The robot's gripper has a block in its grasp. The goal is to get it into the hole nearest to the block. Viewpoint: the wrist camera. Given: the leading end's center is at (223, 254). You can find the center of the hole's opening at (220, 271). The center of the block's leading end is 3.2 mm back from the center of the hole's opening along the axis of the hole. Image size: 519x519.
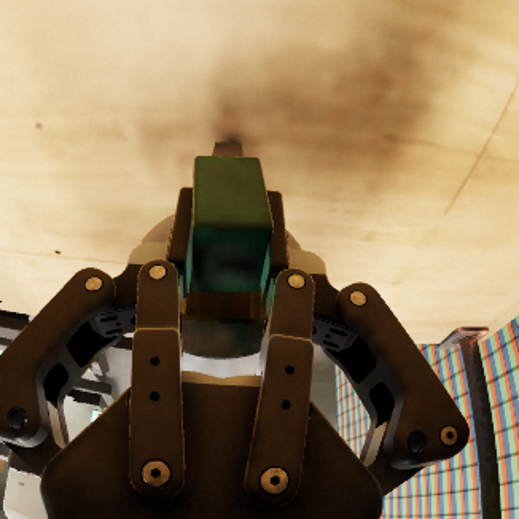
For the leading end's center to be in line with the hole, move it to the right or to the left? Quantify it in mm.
0.8 mm left

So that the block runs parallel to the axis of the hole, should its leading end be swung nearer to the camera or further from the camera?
further

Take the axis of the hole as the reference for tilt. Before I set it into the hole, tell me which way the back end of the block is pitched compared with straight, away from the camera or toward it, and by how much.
Away from the camera by 5°

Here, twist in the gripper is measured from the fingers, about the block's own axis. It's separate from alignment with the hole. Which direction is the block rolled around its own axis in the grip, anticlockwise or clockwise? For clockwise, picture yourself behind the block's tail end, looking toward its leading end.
anticlockwise

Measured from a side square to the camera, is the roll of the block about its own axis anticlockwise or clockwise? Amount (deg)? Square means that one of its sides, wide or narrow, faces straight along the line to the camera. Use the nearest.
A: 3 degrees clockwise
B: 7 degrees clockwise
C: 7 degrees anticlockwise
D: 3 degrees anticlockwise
C

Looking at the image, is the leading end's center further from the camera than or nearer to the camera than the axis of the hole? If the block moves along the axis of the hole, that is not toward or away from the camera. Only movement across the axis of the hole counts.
further

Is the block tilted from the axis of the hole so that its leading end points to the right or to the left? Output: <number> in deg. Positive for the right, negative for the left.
-1

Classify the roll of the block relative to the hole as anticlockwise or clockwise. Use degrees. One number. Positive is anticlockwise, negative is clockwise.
+5

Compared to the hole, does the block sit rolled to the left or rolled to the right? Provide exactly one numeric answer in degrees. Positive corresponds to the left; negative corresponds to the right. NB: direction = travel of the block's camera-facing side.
-5

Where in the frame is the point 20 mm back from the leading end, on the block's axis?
(227, 219)

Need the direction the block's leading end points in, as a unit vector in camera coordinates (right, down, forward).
[-0.04, 0.69, 0.72]

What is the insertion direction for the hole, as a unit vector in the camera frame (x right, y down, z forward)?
[-0.01, 0.62, 0.78]

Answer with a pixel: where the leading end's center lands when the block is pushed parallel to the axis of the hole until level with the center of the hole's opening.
(223, 258)
